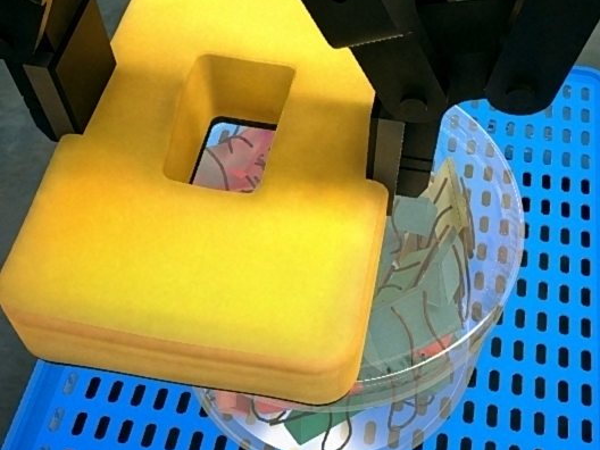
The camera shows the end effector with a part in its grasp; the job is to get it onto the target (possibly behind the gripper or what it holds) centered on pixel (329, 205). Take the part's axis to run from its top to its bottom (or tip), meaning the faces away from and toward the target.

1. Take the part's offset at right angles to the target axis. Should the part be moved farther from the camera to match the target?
No

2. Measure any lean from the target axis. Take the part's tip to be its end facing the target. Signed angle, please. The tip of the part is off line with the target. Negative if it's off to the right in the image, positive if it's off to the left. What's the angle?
2°

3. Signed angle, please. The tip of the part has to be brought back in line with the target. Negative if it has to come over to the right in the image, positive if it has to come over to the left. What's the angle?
-2°

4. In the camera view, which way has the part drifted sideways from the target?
To the left

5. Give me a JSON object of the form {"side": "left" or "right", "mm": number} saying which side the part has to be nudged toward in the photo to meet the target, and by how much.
{"side": "right", "mm": 20}

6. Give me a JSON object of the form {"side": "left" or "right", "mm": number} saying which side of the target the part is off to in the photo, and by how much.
{"side": "left", "mm": 20}
